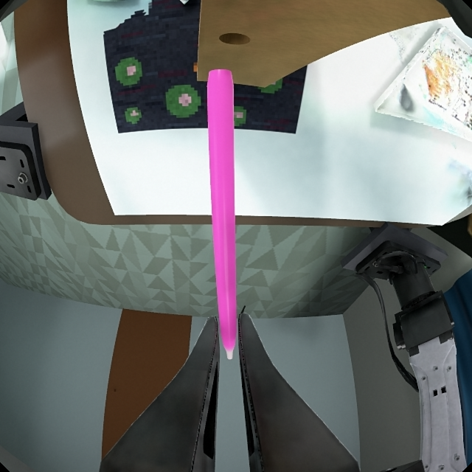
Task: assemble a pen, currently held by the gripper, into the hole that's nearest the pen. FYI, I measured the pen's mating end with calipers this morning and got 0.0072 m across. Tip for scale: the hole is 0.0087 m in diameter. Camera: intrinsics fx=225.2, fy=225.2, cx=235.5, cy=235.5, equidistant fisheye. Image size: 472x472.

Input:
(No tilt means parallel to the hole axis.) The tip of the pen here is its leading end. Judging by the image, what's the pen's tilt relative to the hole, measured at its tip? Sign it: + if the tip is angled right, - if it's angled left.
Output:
-5°
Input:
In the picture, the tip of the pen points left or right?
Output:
left
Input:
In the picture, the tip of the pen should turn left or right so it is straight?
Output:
right
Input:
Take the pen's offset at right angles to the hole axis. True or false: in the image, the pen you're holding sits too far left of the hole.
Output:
True
